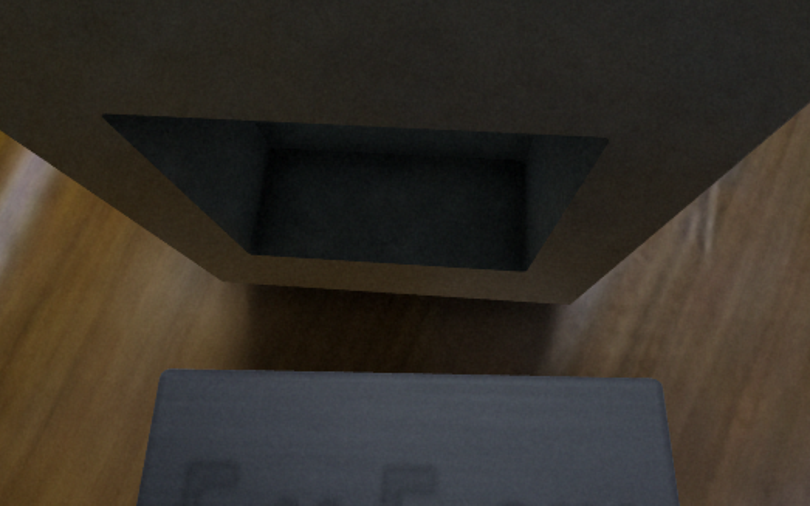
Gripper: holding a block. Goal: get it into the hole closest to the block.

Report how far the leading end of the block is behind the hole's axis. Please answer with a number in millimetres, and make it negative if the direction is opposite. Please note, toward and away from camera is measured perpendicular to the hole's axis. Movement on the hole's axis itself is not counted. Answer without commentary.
+4.4

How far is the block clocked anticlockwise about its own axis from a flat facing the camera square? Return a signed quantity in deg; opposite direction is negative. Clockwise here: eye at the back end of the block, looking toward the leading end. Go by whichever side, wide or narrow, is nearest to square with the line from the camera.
+1

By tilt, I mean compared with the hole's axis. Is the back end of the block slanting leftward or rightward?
It slants rightward.

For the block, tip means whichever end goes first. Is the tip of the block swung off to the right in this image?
No.

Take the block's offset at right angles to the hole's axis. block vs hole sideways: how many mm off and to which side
8.4 mm, right

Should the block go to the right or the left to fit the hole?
It should go to the left.
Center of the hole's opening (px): [372, 215]
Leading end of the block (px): [412, 387]
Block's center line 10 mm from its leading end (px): [411, 460]
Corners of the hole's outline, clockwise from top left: [97, 113], [611, 137], [526, 272], [249, 254]
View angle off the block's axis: 87°
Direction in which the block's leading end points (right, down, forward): [0.02, -0.93, 0.38]
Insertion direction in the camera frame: [0.07, -0.92, 0.37]
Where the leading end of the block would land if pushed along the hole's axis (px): [423, 228]
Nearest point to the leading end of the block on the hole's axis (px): [354, 380]
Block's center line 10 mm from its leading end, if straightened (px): [407, 460]
